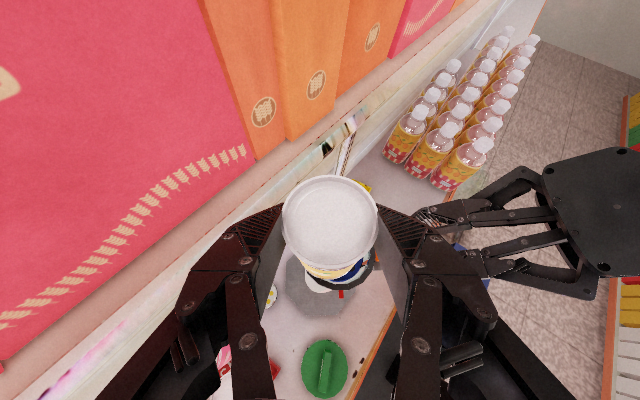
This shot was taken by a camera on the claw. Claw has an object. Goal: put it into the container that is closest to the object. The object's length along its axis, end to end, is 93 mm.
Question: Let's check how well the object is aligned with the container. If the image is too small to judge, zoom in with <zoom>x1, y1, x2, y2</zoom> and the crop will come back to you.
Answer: <zoom>250, 170, 400, 320</zoom>
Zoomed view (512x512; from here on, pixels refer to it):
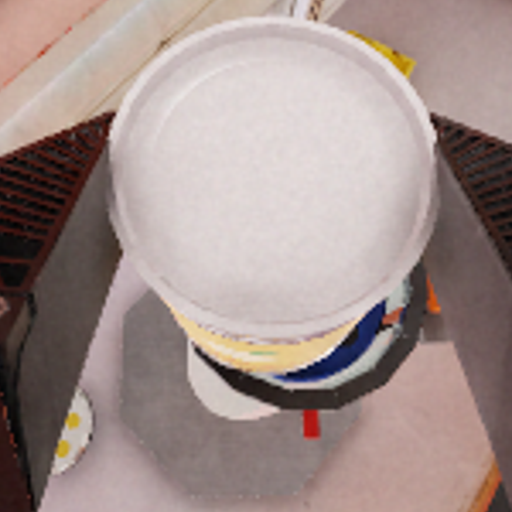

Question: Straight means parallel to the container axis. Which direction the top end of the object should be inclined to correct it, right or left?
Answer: It should be inclined to the right.

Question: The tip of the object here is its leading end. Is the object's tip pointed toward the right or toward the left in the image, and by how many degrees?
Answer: Toward the right, 5°

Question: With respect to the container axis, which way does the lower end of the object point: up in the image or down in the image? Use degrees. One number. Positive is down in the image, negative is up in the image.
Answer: -1
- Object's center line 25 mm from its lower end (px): [266, 246]
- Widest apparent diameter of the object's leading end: 206 px
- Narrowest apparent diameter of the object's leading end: 202 px
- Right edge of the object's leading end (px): [367, 265]
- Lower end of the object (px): [265, 266]
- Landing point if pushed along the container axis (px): [264, 268]
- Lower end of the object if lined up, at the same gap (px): [304, 269]

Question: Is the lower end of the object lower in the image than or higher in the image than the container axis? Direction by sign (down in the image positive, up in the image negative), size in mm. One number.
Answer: -1
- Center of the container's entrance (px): [302, 271]
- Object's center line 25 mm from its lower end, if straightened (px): [274, 246]
